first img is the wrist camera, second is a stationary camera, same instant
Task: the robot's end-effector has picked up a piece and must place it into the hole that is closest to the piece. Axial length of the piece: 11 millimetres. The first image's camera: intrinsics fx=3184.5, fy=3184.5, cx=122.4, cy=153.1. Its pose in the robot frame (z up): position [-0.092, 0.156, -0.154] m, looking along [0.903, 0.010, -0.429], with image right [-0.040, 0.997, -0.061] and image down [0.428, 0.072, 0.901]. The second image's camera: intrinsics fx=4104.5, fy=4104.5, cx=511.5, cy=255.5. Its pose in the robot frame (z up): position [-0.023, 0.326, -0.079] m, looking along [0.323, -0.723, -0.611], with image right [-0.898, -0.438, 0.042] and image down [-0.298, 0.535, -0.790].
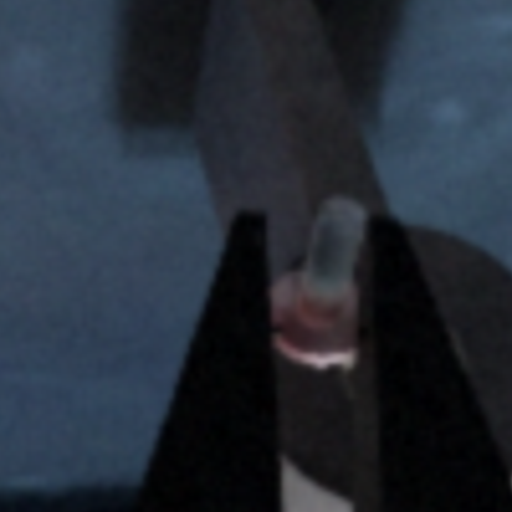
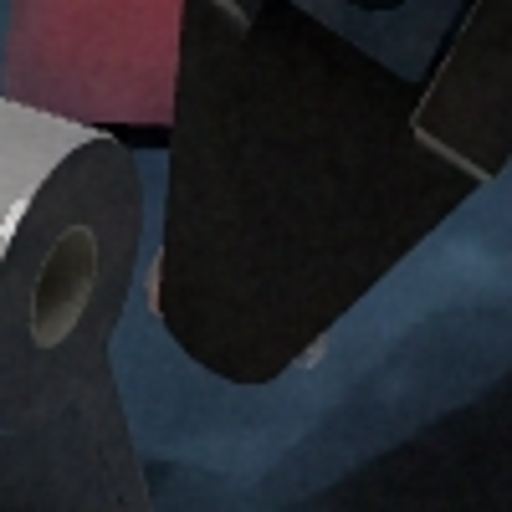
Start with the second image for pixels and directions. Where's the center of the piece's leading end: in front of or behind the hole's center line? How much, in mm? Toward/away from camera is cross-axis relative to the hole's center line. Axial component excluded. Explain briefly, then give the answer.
The second image: leading end at (159, 255), hole at (63, 286)
The first image: leading end at (312, 334), hole at (403, 366)
Let g be the gap along the axis, d the offset away from the second image's camera, and s the offset downward in the second image
s ≈ -3.4 mm
In the second image it looks 4.4 mm out along the axis: 0.91 g + 0.42 d = 4.4
In the first image it looks -5.2 mm across the axis (right is positive): -0.89 d + 0.45 s = -5.2
Solving: g = 2.9 mm, d = 4.1 mm
Answer: 4.1 mm behind
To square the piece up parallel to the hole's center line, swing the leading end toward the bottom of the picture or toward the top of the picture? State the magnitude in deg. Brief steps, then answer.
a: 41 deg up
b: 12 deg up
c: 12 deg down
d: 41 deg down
Leading end at (159, 255)
10 mm back along its center line: (308, 344)
If it were straight, that would be at (317, 309)
The difference has a component of 36.2 px toward the bottom of the picture
At about 18.12 px/mm, that's 36.2 / 18.12 = 2.0 mm
Its back end leans asin(2.0 / 10) = 12° that way, so its leading end points toward the top of the picture
Answer: c
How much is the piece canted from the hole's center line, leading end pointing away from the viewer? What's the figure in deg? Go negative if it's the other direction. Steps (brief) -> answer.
If it were straight, the piece would be seen about 66° from end-on
It's seen about 74° from end-on
Its back end leans 74 - 66 = 8° away from the viewer, so its leading end points toward the viewer
Answer: -8
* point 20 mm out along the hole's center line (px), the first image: (451, 218)
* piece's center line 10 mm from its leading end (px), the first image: (339, 223)
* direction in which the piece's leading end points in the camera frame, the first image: [-0.10, 0.62, 0.78]
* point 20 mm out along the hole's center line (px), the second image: (386, 398)
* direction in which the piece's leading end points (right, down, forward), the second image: [-0.84, -0.50, 0.20]
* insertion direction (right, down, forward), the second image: [-0.90, -0.30, 0.32]
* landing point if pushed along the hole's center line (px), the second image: (113, 239)
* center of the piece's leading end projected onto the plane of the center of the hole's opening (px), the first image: (307, 354)
